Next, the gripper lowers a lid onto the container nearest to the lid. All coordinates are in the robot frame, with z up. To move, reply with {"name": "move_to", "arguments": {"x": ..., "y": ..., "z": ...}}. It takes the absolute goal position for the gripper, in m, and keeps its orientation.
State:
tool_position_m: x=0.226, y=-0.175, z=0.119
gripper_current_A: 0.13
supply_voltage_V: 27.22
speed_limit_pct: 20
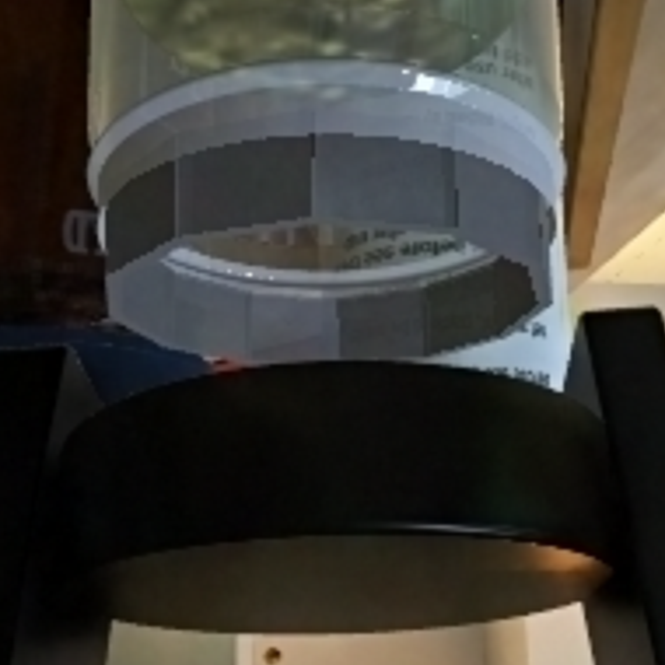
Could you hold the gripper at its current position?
{"name": "move_to", "arguments": {"x": 0.226, "y": -0.175, "z": 0.119}}
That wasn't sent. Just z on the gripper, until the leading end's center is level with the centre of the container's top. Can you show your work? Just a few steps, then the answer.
Now at x=0.226, y=-0.175, z=0.119
Move by x=0.000, y=0.000, z=-0.016
x: 0.226 + 0.000 = 0.226
y: -0.175 + 0.000 = -0.175
z: 0.119 - 0.016 = 0.103
So: {"name": "move_to", "arguments": {"x": 0.226, "y": -0.175, "z": 0.103}}
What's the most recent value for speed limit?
20%
